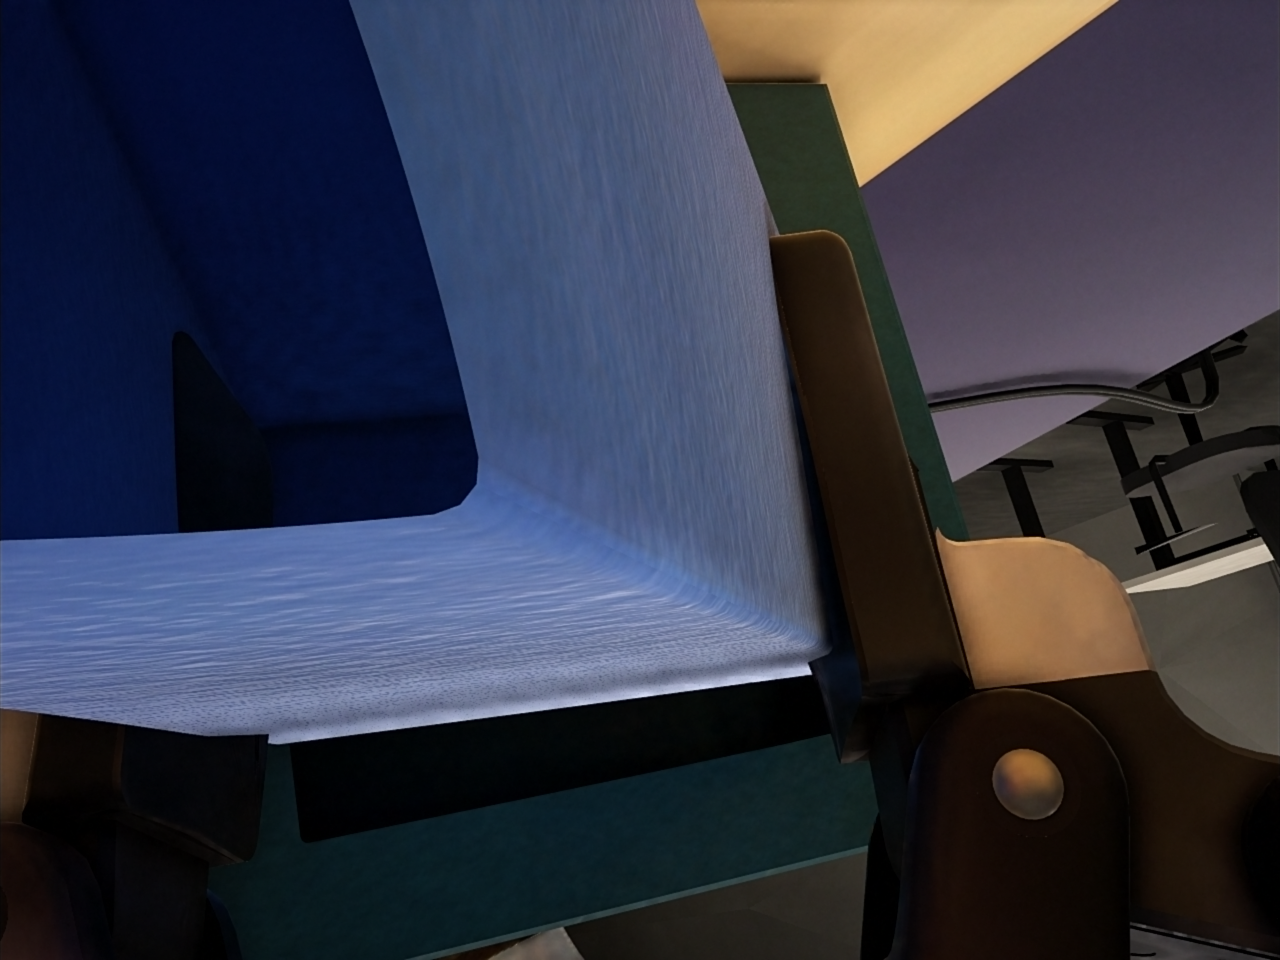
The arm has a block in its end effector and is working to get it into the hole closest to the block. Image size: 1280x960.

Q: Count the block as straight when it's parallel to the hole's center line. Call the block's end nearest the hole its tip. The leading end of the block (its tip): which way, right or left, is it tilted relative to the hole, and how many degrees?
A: Right, 4°

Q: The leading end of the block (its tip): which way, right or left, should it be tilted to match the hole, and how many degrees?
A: Left, 4°

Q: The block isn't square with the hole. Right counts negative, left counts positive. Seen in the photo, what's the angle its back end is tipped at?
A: 4°

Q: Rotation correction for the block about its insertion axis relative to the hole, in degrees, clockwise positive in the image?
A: -3

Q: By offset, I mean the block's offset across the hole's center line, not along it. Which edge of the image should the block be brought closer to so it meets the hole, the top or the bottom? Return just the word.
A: bottom

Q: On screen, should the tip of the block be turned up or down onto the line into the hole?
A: down

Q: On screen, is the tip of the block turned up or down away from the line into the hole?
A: up

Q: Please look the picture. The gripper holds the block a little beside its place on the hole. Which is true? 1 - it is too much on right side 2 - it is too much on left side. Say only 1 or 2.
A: 2

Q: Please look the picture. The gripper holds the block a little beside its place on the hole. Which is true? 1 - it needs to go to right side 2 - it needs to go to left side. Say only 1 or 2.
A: 1
